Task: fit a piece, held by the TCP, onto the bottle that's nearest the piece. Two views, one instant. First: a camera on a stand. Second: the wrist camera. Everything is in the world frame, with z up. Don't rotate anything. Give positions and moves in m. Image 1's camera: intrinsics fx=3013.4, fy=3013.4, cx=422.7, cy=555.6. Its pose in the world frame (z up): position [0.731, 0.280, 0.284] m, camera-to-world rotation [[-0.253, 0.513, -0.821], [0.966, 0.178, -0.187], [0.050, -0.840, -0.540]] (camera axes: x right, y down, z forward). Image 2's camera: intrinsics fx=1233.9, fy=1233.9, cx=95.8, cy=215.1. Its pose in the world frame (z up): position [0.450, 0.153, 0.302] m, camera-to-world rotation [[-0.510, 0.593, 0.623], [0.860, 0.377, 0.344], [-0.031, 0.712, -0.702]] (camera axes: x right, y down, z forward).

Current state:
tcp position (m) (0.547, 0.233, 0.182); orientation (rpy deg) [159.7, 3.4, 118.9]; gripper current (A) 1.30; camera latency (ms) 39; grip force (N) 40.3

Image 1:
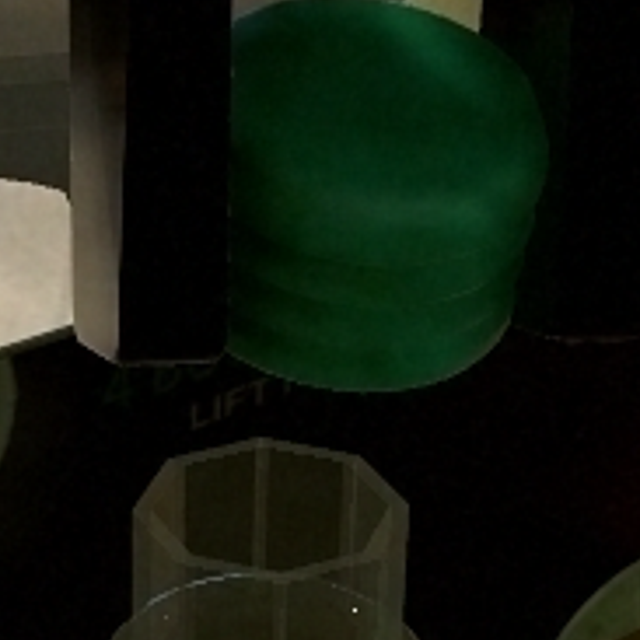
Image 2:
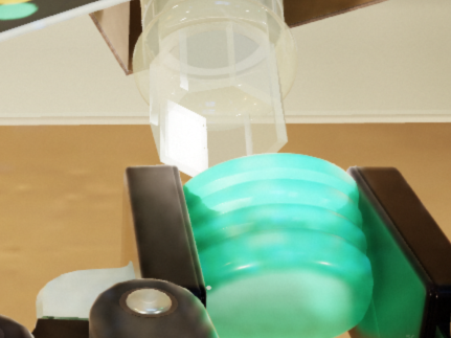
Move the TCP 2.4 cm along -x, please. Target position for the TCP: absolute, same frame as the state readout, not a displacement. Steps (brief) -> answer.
Now at (0.547, 0.233, 0.182)
Move by (-0.024, 0.000, 0.000)
x: 0.547 - 0.024 = 0.523
y: 0.233 + 0.000 = 0.233
z: 0.182 + 0.000 = 0.182
Final answer: (0.523, 0.233, 0.182)
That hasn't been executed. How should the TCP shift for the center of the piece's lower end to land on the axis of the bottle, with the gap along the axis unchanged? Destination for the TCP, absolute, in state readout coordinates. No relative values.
(0.552, 0.230, 0.182)
